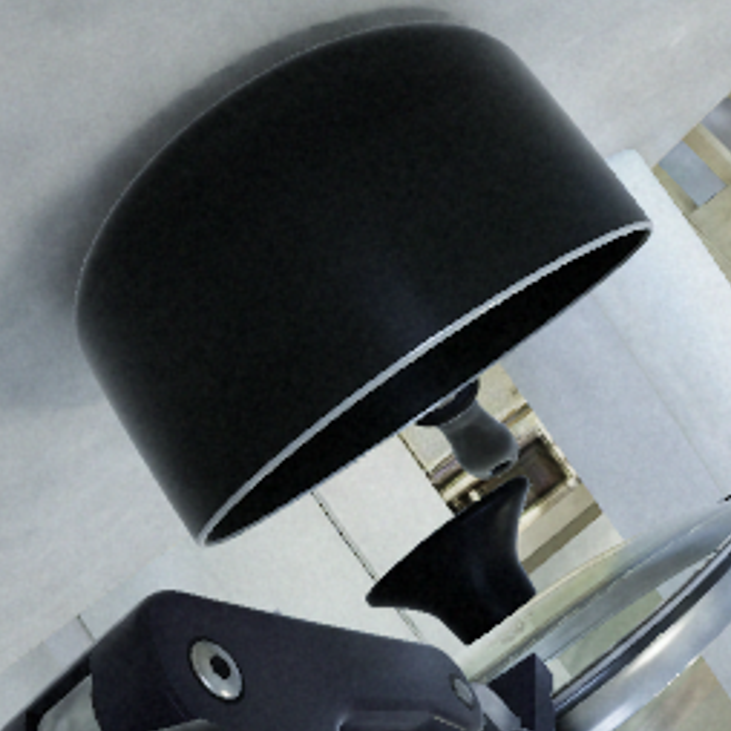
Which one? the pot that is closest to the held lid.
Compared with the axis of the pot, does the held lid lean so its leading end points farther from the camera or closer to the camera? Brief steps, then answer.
If it were straight, the held lid would be seen about 94° from end-on
It's seen about 84° from end-on
Its back end leans 94 - 84 = 10° closer to the camera, so its leading end points farther from the camera
Answer: farther

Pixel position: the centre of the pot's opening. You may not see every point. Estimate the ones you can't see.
(429, 390)

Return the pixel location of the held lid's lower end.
(435, 531)

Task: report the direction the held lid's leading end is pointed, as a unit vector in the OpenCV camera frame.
[-0.60, -0.79, 0.12]

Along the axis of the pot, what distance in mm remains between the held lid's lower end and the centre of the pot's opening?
35.5 mm

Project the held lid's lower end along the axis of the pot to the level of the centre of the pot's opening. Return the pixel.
(367, 435)

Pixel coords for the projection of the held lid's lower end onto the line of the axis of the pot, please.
(498, 487)

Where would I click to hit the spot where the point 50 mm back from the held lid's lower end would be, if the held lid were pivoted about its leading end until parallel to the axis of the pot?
(531, 662)
